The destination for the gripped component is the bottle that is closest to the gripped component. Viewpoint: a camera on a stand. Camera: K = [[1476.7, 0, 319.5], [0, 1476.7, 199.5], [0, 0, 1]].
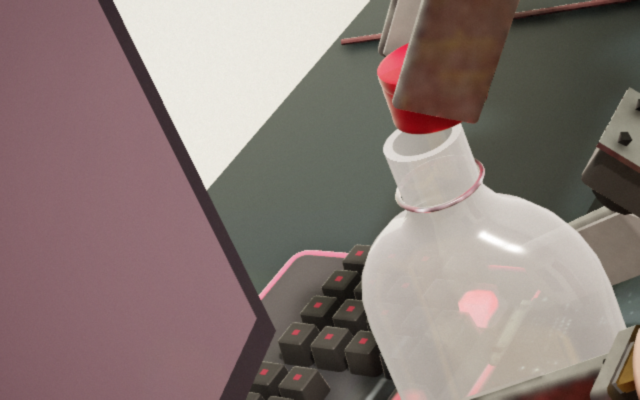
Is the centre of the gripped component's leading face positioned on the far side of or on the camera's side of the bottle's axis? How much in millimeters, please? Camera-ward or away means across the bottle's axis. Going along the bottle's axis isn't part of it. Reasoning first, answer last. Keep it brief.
Bottom at (440, 106), bottle at (422, 137)
Gap along the axis ≈ 2.2 mm
Pushed straight on, it lands at (442, 112)
Its miss has a component of 16.1 px away from the camera
Scale that way ≈ 1.56 px/mm
Offset = 16.1 / 1.56 = 10.3 mm
Final answer: Far side, 10.3 mm

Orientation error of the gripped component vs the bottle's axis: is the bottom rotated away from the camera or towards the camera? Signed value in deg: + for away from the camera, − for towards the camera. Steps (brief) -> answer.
Bottom at (440, 106)
10 mm back along its center line: (430, 79)
If it were straight, that would be at (430, 79)
The difference has a component of 0.2 px away from the camera
At about 1.49 px/mm, that's 0.2 / 1.49 = 0.1 mm
Its rear end leans asin(0.1 / 10) = 1° that way, so its bottom points towards the camera
Final answer: -1

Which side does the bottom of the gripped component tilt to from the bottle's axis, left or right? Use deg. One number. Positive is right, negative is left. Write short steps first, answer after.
Bottom at (440, 106)
10 mm back along its center line: (430, 79)
If it were straight, that would be at (430, 79)
The difference has a component of 0.6 px right
At about 3.3 px/mm, that's 0.6 / 3.3 = 0.2 mm
Its rear end leans asin(0.2 / 10) = 1° that way, so its bottom points left
Final answer: -1
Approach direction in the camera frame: [0.35, 0.80, 0.49]
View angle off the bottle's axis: 61°
